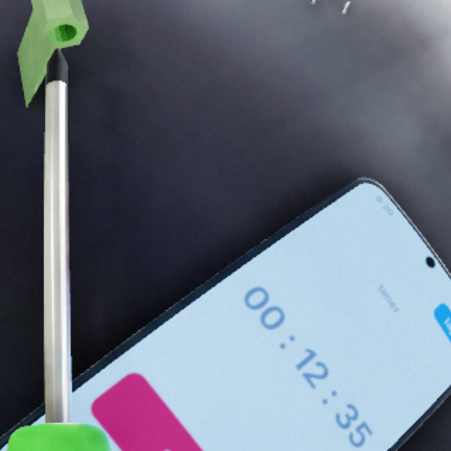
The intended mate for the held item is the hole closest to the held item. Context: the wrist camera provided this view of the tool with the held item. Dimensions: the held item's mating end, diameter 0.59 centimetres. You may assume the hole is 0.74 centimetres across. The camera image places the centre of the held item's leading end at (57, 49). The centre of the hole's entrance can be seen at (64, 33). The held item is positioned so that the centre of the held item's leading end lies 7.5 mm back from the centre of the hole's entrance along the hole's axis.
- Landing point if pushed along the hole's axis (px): (53, 34)

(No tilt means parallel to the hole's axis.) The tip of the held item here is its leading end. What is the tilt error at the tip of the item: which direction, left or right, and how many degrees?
Right, 8°
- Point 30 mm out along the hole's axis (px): (80, 102)
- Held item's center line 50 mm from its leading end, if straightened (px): (86, 186)

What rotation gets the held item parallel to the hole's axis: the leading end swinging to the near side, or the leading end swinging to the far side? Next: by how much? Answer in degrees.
Near side, 1°
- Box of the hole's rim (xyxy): [51, 24, 76, 41]
